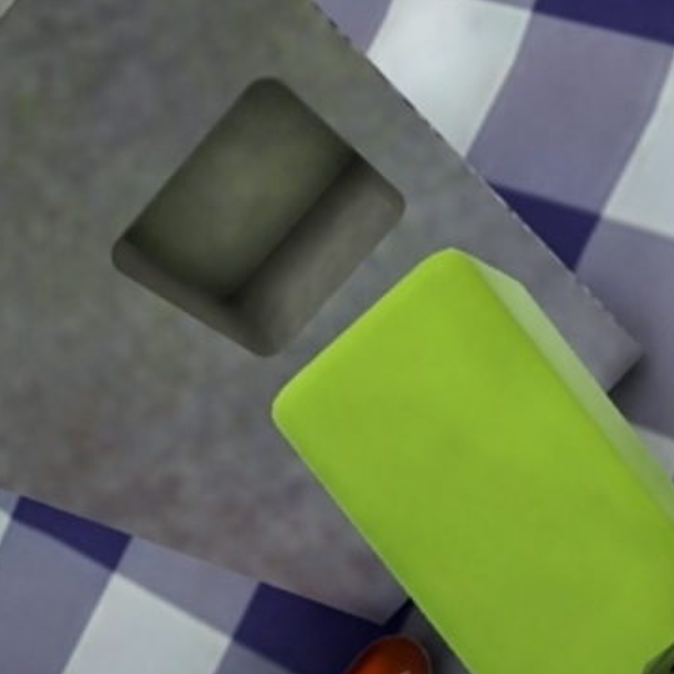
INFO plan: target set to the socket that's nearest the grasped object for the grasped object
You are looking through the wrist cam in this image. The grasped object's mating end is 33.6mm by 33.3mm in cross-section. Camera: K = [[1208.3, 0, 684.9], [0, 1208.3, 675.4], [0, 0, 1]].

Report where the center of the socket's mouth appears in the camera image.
(268, 230)
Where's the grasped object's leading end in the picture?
(394, 334)
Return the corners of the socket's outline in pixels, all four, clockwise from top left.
(264, 65), (414, 204), (270, 364), (98, 260)
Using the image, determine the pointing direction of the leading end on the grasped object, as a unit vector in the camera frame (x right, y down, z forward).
[-0.61, -0.79, -0.06]
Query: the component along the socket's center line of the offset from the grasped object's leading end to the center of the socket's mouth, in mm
28
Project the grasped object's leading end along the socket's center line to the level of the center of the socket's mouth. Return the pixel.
(296, 220)
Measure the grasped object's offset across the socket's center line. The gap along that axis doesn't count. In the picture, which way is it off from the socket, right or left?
right
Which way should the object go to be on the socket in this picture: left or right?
left
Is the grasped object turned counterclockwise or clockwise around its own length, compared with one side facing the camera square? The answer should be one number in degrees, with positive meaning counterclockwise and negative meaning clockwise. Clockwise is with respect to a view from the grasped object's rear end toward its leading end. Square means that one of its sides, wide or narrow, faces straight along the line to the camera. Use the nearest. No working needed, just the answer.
+13
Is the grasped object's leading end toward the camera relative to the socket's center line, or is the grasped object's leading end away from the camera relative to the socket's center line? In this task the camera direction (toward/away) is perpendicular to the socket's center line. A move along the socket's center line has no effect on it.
Away
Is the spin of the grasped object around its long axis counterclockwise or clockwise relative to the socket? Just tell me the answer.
Counterclockwise
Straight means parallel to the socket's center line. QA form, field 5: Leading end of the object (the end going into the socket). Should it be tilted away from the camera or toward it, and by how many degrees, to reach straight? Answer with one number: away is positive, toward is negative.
26°
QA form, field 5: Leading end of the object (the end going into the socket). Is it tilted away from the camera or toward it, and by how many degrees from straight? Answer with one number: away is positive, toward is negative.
-26°
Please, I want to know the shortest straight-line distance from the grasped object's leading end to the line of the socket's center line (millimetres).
4
